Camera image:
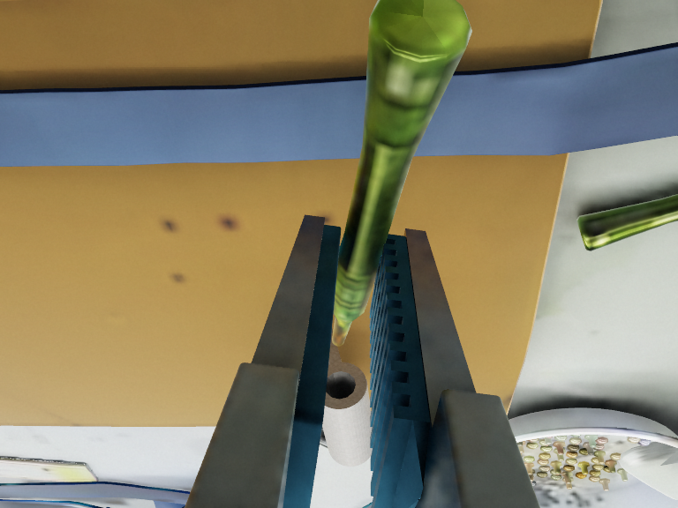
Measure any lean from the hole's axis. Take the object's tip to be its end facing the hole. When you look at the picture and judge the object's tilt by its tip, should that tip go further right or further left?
The tip should go further right.
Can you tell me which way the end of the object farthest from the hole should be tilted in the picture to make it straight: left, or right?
Left
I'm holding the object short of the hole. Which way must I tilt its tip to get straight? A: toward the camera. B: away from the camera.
A
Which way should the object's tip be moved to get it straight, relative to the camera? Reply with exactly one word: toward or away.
toward
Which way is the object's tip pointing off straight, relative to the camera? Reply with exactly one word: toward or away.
away
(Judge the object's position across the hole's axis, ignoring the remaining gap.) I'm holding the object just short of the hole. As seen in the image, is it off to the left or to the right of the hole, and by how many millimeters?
To the right, 1.7 mm
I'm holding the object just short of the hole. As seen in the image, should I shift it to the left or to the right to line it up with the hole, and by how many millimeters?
To the left, 1.7 mm
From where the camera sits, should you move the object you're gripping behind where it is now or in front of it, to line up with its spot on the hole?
Behind
